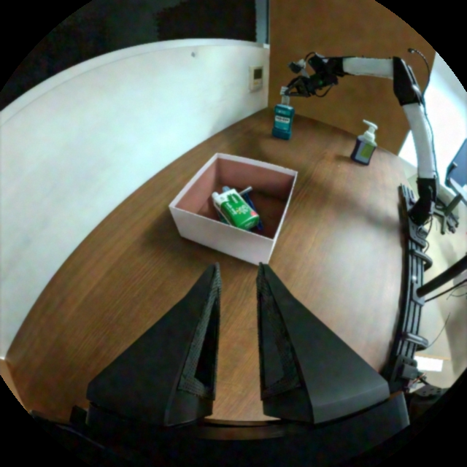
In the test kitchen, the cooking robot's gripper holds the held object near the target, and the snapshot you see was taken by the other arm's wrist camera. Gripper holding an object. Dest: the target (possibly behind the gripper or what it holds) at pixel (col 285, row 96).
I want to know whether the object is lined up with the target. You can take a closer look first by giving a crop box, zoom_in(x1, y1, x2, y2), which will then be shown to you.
zoom_in(230, 50, 330, 150)
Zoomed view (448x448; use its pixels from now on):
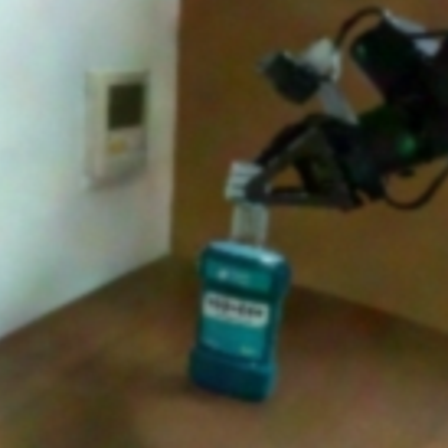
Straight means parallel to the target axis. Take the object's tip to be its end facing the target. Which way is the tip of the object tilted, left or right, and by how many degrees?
Left, 7 degrees
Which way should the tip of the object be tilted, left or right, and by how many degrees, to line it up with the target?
Right, 7 degrees
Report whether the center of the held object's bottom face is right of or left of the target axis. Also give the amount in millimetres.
Unclear from this view: somewhere between 8 mm left and 4 mm right. I'd look again from closer, or from another side.
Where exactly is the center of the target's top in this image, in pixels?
(251, 208)
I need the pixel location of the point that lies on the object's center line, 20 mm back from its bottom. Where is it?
(250, 181)
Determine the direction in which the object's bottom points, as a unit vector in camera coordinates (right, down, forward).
[-0.13, 0.62, 0.77]
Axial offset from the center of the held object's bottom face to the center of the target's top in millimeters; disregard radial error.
Unclear at this size: probably 0 to 63 mm. A closer look would settle it.
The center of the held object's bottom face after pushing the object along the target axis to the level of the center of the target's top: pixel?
(244, 207)
